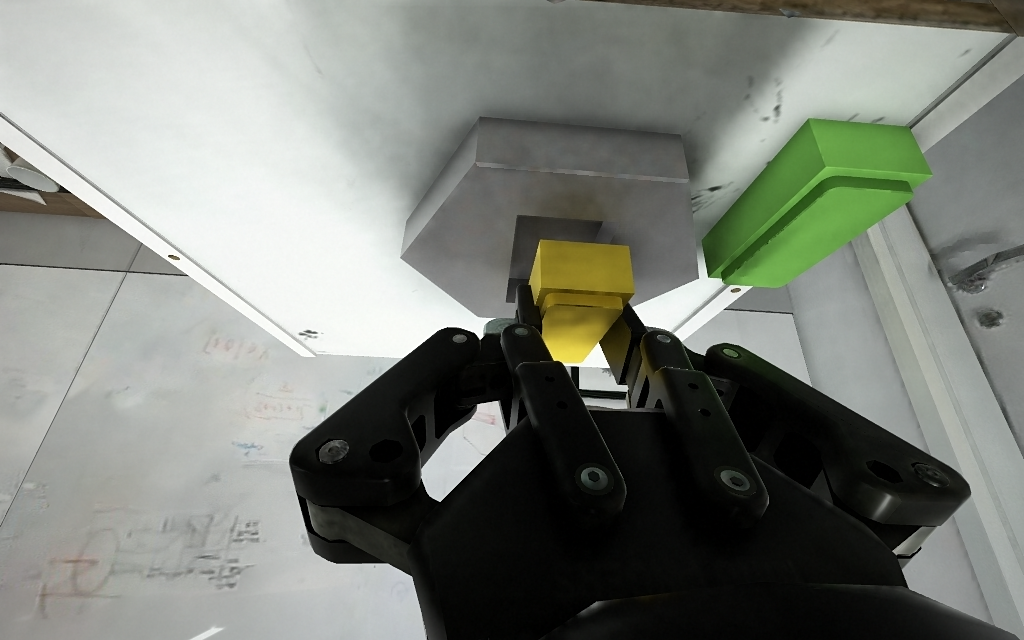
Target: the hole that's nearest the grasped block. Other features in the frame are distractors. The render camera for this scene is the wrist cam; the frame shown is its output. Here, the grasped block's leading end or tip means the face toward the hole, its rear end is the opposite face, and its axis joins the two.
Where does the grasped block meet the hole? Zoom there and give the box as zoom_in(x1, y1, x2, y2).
zoom_in(430, 160, 690, 420)
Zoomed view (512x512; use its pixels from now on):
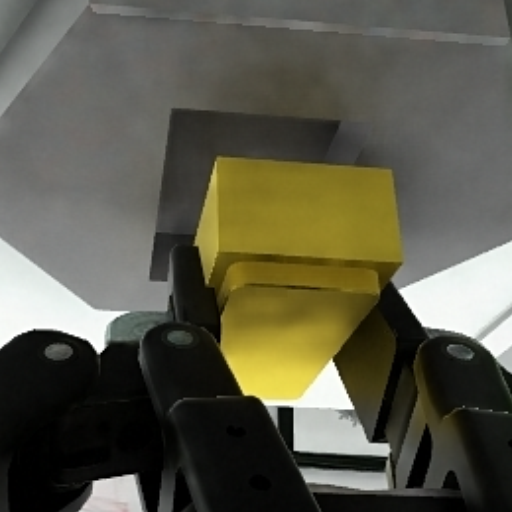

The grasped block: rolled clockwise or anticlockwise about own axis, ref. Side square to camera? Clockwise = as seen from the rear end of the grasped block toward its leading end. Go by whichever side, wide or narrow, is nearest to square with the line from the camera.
clockwise

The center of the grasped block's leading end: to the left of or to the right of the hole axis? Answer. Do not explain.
right

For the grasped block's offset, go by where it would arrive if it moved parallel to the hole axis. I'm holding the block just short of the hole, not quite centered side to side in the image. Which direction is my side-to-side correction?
Leftward.

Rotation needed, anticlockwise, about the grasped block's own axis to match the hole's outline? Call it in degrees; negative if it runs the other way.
1.1

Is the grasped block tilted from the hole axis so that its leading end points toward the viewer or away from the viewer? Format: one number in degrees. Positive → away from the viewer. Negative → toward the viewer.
0.8

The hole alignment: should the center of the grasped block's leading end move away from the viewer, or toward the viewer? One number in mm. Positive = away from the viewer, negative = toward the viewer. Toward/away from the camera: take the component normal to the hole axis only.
-3.0

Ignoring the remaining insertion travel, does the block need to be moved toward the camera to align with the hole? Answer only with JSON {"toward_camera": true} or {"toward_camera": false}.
{"toward_camera": true}

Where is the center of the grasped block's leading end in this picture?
x=266, y=250

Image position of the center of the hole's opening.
x=241, y=216

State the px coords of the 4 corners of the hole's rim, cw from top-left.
x=171, y=107, x=374, y=123, x=288, y=289, x=148, y=280

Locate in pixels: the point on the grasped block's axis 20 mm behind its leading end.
x=270, y=335

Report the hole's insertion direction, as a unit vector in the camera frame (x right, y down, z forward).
[0.03, -0.91, 0.40]

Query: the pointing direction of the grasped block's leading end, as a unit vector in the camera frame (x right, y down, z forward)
[0.02, -0.91, 0.42]

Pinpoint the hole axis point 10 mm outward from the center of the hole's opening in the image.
x=241, y=256

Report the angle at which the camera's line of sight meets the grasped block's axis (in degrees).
60.6 degrees

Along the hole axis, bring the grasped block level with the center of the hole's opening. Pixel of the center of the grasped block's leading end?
x=266, y=222
